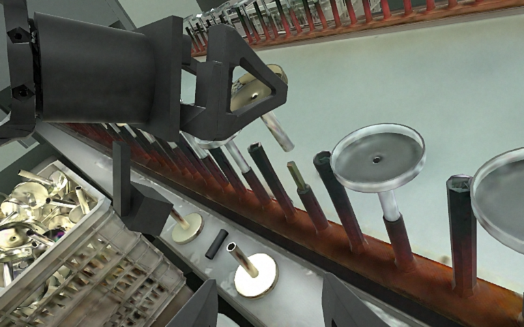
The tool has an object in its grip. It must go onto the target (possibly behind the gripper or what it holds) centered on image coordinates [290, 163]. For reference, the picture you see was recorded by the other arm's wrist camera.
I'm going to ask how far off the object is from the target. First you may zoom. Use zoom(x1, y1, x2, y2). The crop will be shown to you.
zoom(240, 90, 340, 190)
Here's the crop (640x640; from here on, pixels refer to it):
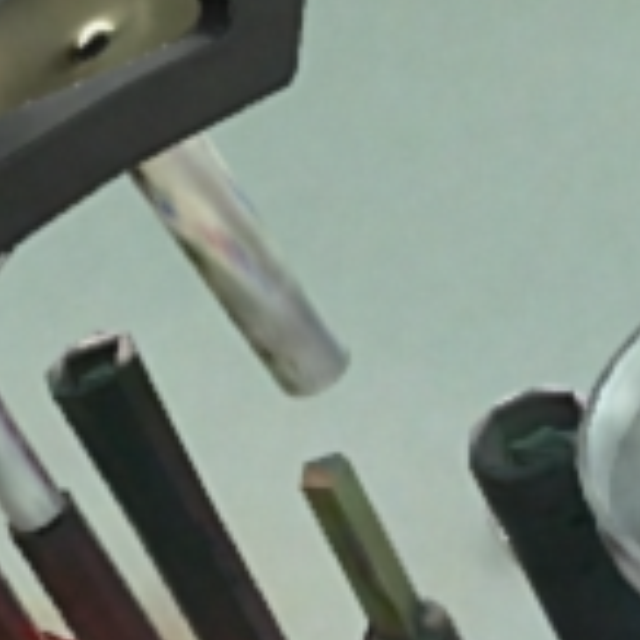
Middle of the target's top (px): [322, 469]
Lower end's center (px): [314, 368]
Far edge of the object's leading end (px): [303, 347]
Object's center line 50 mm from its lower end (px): [155, 137]
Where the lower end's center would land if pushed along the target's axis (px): [349, 438]
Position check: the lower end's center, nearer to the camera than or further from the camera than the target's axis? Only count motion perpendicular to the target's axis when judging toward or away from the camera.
Further
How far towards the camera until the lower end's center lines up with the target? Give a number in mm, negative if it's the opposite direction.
4
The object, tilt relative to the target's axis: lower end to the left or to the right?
Right
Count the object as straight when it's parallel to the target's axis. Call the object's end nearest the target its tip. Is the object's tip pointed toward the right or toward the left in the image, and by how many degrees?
Toward the right, 6°
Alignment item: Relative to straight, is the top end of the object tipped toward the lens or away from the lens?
The top end is tipped 4° toward the lens.
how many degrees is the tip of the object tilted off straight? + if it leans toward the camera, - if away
-4°
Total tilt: 7°
